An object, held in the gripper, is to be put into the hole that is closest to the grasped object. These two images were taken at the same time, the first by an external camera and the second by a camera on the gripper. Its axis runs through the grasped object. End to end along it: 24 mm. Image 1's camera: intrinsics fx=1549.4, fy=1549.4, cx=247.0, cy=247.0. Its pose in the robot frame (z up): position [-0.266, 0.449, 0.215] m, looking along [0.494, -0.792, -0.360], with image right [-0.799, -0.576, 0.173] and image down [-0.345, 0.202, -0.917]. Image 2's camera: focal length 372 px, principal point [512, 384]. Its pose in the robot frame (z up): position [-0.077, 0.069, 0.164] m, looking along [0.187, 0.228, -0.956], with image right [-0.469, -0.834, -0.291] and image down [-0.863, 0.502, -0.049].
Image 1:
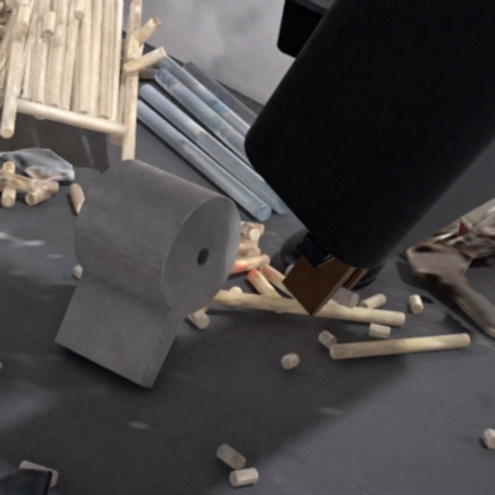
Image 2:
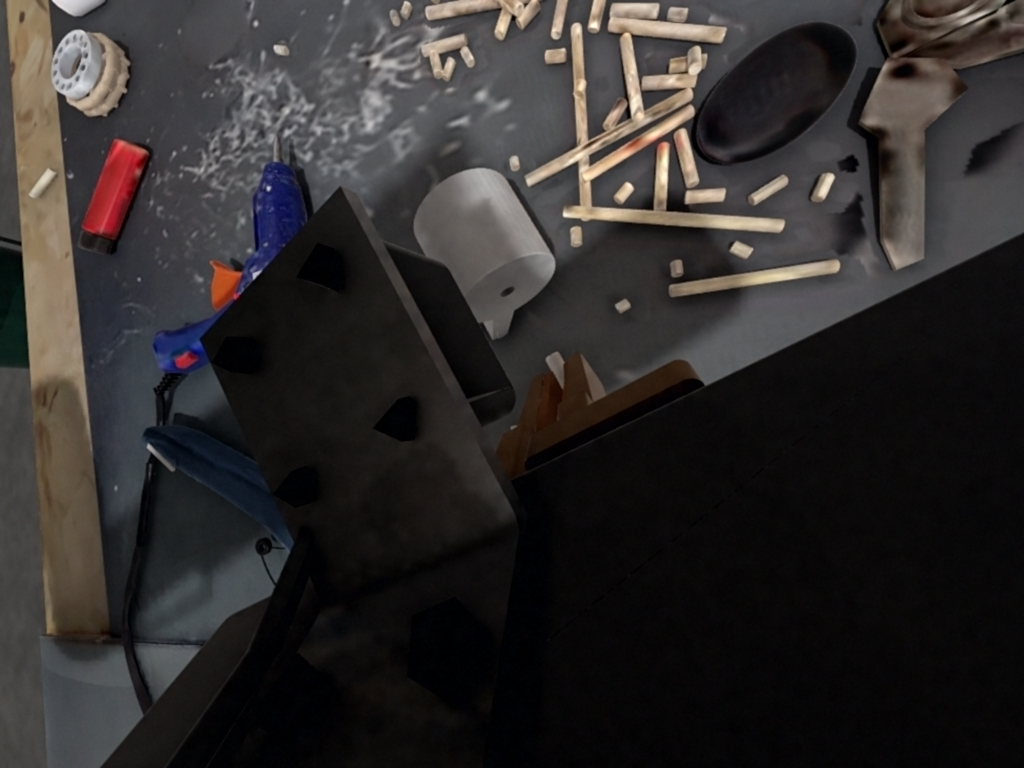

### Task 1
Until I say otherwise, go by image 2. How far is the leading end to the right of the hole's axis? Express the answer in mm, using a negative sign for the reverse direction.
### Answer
2.2

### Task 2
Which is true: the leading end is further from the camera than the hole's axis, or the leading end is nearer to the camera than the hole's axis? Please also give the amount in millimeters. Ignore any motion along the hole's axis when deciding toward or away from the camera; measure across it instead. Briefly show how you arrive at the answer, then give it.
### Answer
Image 2: leading end at [551, 355], hole at [507, 291]
Image 1: leading end at [289, 270], hole at [203, 256]
Let g be the gap along the axis, d the offset away from image 2's camera, and s the offset to the right in image 2
s ≈ 2.2 mm
In image 2 it looks 24.3 mm out along the axis: 0.92 g + 0.39 d = 24.3
In image 1 it looks -6.5 mm across the axis (down is positive): 0.94 d - 0.33 s = -6.5
Solving: g = 29.0 mm, d = -6.1 mm
Answer: Nearer, 6.1 mm
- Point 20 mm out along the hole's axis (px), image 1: [255, 279]
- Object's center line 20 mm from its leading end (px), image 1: [344, 297]
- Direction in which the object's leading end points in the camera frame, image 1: [-0.78, -0.37, 0.50]
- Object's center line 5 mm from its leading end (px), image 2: [559, 369]
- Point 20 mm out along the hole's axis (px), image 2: [534, 339]
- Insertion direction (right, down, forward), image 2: [-0.47, -0.86, 0.19]
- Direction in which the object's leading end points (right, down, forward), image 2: [-0.45, -0.88, 0.16]
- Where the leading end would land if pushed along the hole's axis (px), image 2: [509, 282]
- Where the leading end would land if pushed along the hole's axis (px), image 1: [212, 237]

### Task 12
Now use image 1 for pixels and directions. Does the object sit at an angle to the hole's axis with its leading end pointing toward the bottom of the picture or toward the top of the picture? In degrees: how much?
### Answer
Up, 2°

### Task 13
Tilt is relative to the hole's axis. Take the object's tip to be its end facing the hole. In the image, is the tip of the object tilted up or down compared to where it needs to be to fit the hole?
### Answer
up

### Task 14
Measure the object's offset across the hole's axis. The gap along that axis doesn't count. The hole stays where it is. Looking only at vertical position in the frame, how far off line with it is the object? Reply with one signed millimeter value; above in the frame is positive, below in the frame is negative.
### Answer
+6.5 mm
